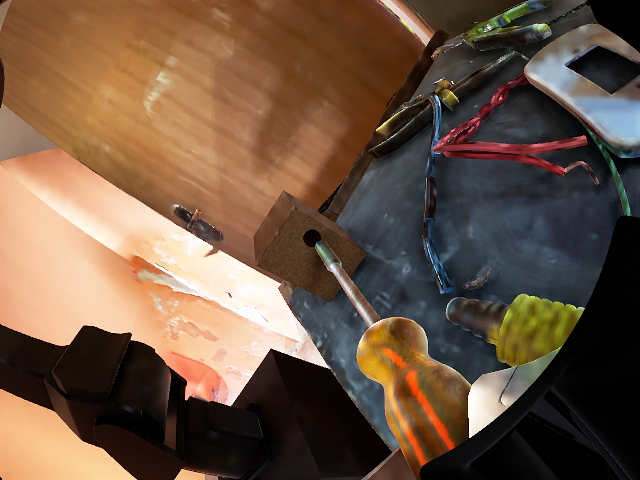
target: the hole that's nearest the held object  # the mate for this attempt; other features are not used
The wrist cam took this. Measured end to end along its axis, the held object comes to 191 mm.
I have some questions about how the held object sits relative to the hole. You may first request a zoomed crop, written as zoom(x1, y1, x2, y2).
zoom(270, 210, 370, 310)
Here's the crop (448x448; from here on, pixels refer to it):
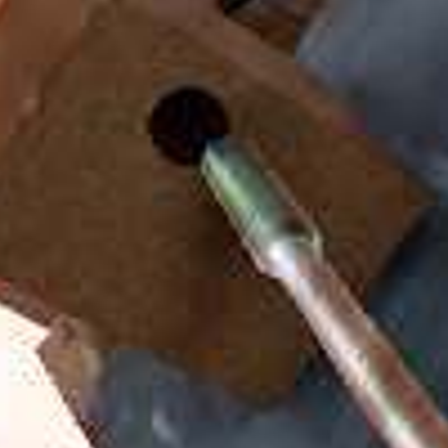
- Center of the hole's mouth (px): [190, 127]
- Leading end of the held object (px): [230, 162]
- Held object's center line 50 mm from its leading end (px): [333, 317]
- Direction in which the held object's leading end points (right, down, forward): [-0.23, -0.33, 0.92]
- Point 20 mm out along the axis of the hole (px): [224, 182]
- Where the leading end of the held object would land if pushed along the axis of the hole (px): [229, 161]
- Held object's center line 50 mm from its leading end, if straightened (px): [343, 332]
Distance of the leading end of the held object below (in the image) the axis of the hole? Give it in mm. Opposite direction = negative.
+6.0
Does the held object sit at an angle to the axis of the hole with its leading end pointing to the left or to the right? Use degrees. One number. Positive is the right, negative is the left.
+1.4
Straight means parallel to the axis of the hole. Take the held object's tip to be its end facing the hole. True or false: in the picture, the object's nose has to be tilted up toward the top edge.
True
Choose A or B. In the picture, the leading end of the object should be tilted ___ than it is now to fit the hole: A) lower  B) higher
B
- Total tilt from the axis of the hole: 2.7°
